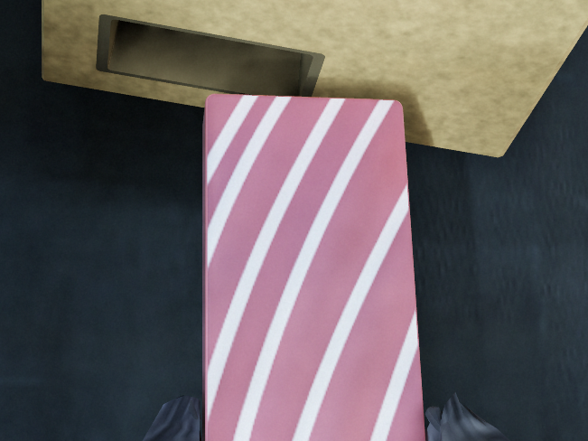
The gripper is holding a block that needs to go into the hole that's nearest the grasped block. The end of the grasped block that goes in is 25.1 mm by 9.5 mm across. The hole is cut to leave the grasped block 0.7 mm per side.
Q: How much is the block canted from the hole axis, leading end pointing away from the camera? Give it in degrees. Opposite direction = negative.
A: -13
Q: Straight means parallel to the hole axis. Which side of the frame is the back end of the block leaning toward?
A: Right
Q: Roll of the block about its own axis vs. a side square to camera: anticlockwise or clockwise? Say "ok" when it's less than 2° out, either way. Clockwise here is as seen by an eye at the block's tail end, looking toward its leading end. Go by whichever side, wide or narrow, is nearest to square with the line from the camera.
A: Clockwise
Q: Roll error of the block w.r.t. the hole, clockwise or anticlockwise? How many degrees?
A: Anticlockwise, 4°
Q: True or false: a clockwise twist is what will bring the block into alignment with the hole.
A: True
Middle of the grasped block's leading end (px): (301, 107)
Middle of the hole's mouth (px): (209, 62)
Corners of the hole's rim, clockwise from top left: (111, 18), (313, 55), (298, 102), (107, 69)
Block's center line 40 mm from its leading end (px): (311, 428)
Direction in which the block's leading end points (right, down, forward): [-0.05, -0.92, 0.39]
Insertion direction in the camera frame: [0.04, -0.80, 0.60]
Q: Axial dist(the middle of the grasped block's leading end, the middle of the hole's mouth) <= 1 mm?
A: No
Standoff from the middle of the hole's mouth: 6.8 mm
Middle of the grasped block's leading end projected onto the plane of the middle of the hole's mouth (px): (304, 66)
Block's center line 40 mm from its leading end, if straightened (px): (274, 408)
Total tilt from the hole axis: 15°
